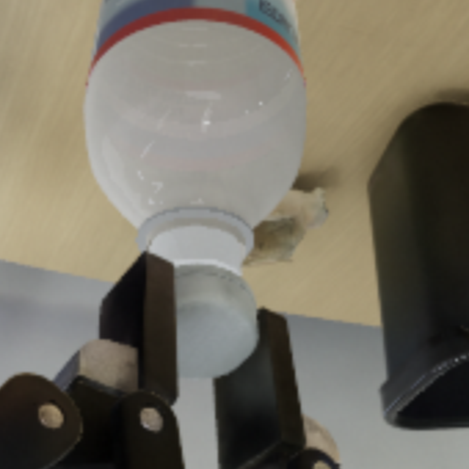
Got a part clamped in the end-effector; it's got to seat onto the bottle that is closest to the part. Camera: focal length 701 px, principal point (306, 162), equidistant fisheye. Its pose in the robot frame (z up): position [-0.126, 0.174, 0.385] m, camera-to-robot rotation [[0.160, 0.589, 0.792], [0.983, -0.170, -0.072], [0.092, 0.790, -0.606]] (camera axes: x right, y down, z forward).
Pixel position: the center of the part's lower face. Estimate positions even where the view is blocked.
(195, 307)
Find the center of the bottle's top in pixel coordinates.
(195, 281)
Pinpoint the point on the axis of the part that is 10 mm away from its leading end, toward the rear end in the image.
(198, 339)
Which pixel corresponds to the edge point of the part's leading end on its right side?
(255, 305)
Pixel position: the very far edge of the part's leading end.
(197, 347)
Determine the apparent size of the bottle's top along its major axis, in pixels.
93 px
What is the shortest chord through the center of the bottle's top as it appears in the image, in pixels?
44 px
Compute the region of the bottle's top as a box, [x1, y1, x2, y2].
[149, 258, 242, 302]
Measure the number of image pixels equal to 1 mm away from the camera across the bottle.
2.0
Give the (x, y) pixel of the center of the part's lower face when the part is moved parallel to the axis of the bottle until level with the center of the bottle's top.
(195, 281)
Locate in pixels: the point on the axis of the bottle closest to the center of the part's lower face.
(195, 307)
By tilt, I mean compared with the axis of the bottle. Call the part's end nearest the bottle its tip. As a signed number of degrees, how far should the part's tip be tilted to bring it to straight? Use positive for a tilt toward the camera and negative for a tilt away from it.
+19°
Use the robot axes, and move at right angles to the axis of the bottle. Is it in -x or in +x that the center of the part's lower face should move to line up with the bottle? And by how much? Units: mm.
+x, 0.1 mm
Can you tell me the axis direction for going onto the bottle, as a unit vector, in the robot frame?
[0.00, 0.00, -1.00]
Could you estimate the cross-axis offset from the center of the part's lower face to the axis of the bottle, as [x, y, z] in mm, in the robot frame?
[0.1, -0.1, 0.0]
